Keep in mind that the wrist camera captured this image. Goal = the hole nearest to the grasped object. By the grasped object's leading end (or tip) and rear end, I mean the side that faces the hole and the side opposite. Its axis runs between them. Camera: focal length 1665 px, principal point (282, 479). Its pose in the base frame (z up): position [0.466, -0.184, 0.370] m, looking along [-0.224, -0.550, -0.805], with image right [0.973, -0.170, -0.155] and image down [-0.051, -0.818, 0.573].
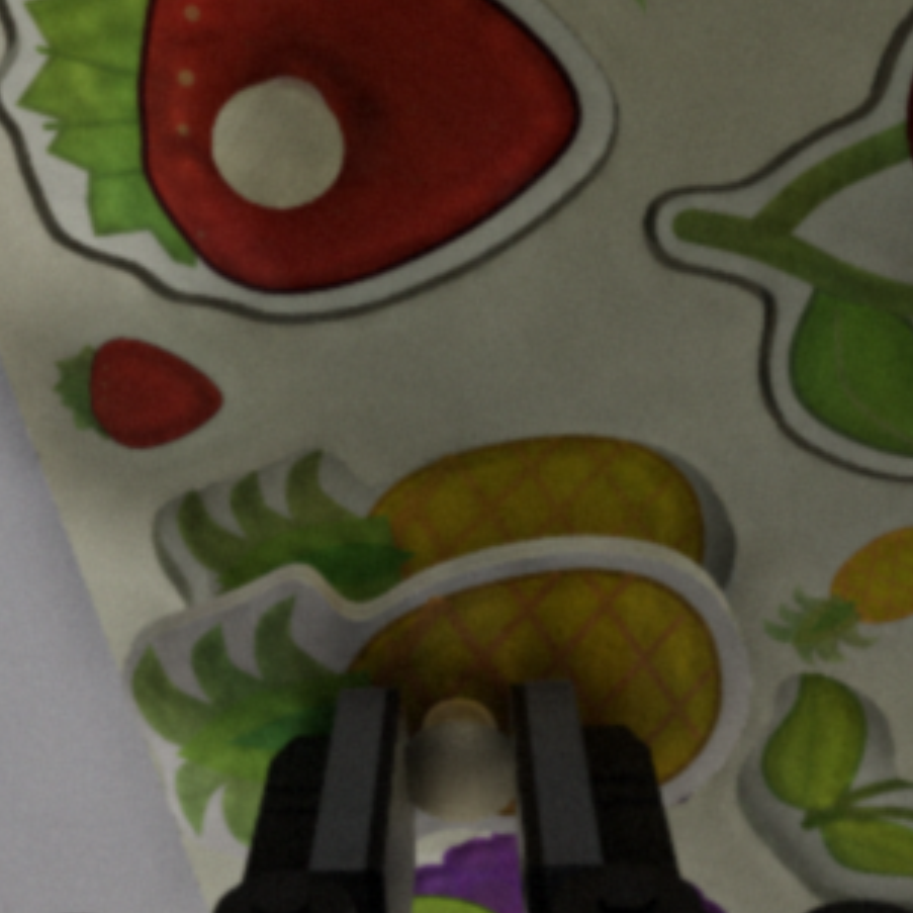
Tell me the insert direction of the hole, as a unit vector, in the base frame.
[0.00, 0.00, -1.00]
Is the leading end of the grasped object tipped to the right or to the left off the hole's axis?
Left
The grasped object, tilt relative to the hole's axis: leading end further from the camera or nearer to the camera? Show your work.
If it were straight, the grasped object would be seen about 43° from end-on
It's seen about 35° from end-on
Its rear end leans 43 - 35 = 8° nearer to the camera, so its leading end points further from the camera
Final answer: Further
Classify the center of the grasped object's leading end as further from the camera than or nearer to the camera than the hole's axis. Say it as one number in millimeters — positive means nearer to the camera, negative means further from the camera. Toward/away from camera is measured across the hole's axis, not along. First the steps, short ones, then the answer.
Leading end at (436, 690), hole at (442, 577)
Gap along the axis ≈ 20.4 mm
Pushed straight in, it lands at (449, 577)
Its miss has a component of 1.0 px nearer to the camera
Scale that way ≈ 6.41 px/mm
Offset = 1.0 / 6.41 = 0.2 mm
Final answer: 0.2
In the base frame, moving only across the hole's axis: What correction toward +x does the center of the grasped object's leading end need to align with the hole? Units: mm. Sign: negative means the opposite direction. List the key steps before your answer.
Move to the right ≈ -0.8 mm, along [0.98, -0.21, 0.00]
Move further from the camera ≈ 0.1 mm, along [-0.21, -0.98, 0.00]
x: -0.8 × 0.98 + 0.1 × -0.21 = -0.8 mm
Final answer: -0.8
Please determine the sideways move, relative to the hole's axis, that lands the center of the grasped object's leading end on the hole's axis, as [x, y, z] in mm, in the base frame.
[-0.9, 0.0, 0.0]
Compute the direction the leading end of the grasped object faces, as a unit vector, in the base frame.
[-0.09, -0.12, -0.99]
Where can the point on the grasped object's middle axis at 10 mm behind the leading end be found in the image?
(436, 744)
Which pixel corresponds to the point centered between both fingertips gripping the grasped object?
(461, 795)
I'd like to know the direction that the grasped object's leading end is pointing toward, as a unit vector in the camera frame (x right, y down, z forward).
[0.09, -0.46, 0.88]
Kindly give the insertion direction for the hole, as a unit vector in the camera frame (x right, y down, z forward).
[0.15, -0.57, 0.80]
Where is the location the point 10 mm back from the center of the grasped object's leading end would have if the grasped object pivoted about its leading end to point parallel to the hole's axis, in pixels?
(428, 754)
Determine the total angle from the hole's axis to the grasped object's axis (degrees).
9°
